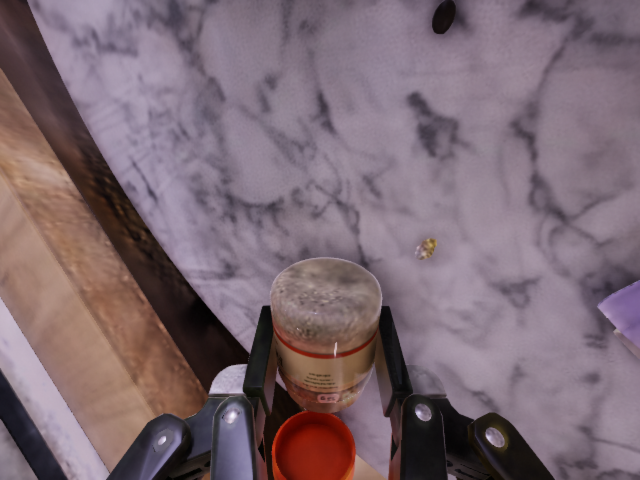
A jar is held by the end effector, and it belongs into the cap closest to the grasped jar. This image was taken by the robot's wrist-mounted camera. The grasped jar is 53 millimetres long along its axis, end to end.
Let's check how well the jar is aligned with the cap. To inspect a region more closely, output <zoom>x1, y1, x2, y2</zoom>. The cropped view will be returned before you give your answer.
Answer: <zoom>140, 170, 450, 480</zoom>
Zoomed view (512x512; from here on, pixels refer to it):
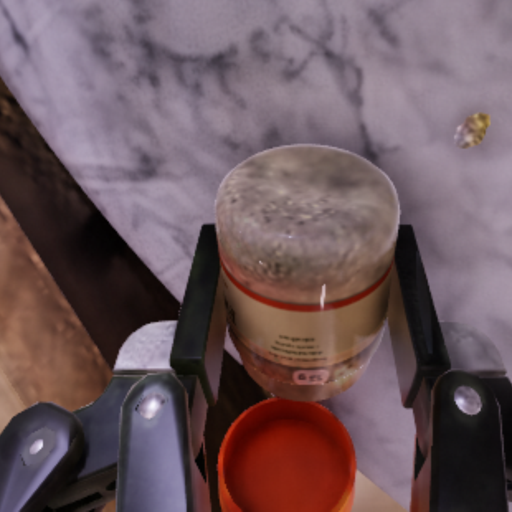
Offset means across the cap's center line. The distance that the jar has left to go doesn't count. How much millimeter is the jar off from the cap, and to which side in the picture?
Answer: 5 mm to the right
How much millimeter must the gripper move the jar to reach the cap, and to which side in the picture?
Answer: 5 mm to the left
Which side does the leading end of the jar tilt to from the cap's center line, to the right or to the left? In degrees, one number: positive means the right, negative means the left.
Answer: 0.0
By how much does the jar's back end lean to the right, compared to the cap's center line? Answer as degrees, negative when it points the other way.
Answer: 0.0
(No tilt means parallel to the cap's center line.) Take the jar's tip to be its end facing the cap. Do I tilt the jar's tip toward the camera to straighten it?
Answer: Yes.
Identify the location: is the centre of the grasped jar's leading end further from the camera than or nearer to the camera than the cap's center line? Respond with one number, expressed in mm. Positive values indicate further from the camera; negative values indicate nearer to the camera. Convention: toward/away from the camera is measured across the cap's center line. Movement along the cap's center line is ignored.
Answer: 1
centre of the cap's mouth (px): [287, 454]
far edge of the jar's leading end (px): [304, 280]
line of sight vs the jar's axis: 38.0 degrees
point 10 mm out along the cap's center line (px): [287, 428]
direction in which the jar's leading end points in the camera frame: [0.00, 0.91, 0.42]
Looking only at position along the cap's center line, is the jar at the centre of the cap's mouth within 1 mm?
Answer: no
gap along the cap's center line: 44 mm
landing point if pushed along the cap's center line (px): [304, 450]
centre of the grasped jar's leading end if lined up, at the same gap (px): [287, 336]
